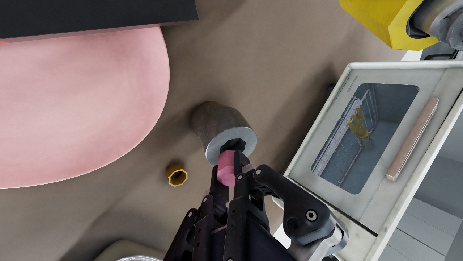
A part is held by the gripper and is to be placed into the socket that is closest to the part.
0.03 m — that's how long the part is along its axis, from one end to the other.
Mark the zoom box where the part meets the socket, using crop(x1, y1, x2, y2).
crop(190, 110, 290, 210)
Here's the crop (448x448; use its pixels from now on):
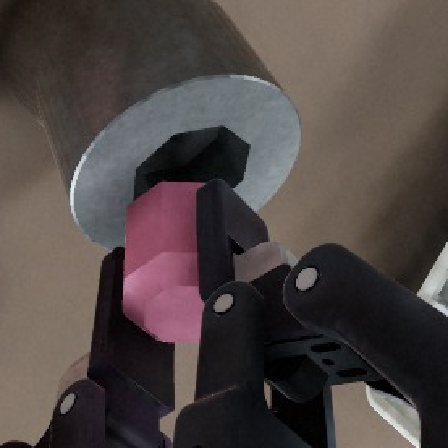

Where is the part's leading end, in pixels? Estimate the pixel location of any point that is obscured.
(179, 224)

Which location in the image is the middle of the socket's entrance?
(192, 174)

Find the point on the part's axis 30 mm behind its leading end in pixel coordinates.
(185, 315)

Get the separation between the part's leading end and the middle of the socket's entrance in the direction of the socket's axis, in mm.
7.3 mm

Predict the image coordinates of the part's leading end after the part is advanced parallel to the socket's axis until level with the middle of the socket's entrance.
(170, 203)

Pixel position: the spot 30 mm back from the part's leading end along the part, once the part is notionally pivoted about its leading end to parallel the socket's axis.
(225, 322)

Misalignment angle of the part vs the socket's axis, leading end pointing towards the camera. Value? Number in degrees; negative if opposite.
-16

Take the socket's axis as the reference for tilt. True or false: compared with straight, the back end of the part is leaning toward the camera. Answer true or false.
true

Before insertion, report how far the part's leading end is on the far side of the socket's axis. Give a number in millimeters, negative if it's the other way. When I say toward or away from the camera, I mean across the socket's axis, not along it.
6.9

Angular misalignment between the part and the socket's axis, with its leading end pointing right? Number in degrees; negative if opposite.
14
